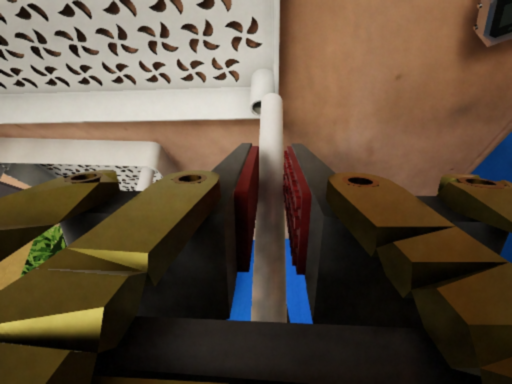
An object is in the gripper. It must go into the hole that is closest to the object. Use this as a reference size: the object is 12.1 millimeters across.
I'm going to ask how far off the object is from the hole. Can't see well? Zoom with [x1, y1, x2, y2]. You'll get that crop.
[200, 50, 340, 190]
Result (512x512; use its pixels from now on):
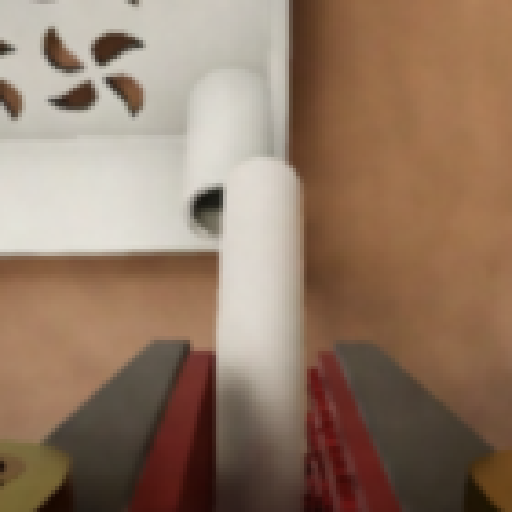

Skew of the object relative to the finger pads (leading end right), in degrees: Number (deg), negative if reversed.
0

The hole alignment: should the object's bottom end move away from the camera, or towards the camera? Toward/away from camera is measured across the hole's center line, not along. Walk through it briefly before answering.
Leading end at (262, 189), hole at (229, 214)
Gap along the axis ≈ 3.7 mm
Pushed straight in, it lands at (262, 171)
Its miss has a component of 43.5 px towards the camera
Scale that way ≈ 4.36 px/mm
Offset = 43.5 / 4.36 = 10.0 mm
So: away

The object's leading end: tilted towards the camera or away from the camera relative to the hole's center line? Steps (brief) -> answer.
Leading end at (262, 189)
50 mm back along its center line: (259, 448)
If it were straight, that would be at (258, 478)
The difference has a component of 26.0 px towards the camera
At about 3.32 px/mm, that's 26.0 / 3.32 = 7.8 mm
Its back end leans asin(7.8 / 50) = 9° that way, so its leading end points away from the camera
So: away
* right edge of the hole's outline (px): (266, 214)
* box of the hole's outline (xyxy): [193, 188, 265, 238]
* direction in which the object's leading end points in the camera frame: [0.04, -0.85, 0.52]
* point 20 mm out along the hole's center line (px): (226, 313)
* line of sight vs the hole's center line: 49 deg
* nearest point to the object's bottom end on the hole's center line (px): (228, 232)
